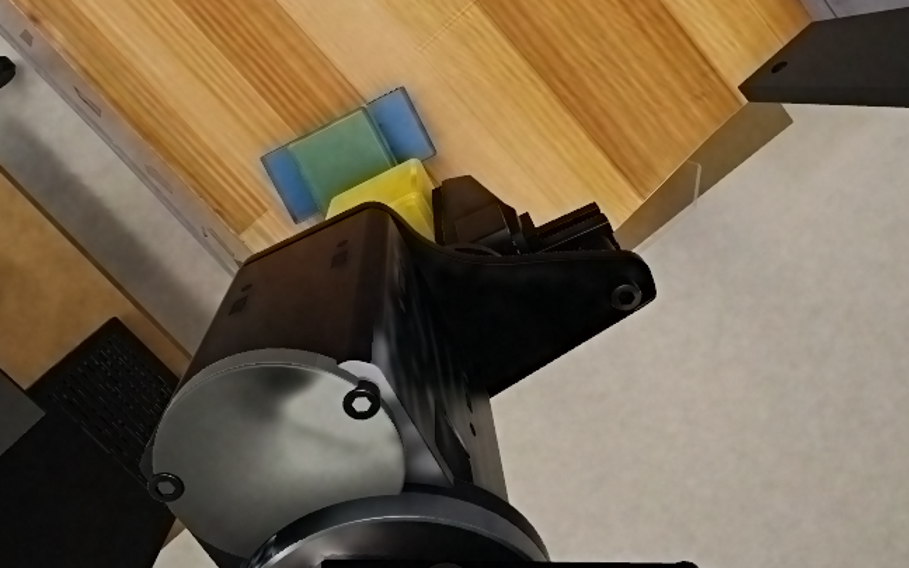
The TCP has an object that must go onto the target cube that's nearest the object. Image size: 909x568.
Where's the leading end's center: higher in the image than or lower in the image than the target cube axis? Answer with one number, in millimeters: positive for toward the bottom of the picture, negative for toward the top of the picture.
14
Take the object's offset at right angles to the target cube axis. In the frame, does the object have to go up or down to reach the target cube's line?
It has to go up in the frame.
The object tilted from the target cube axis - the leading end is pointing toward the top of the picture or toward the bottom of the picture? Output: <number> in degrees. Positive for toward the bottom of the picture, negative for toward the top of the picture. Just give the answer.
-12
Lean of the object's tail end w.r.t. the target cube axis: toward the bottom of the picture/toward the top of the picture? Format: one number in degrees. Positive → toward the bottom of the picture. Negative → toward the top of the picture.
12
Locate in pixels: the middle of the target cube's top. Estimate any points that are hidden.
[345, 166]
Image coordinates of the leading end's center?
[396, 218]
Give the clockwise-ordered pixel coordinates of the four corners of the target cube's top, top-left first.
[283, 145], [363, 104], [406, 186], [328, 227]
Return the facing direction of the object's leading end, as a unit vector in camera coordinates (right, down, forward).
[-0.02, -0.31, 0.95]
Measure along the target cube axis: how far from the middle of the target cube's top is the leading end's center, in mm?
Hard to tell when looking along the axis: about 5 to 26 mm. A look from the side would help.
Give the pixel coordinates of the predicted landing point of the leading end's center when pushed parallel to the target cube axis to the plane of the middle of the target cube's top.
[395, 206]
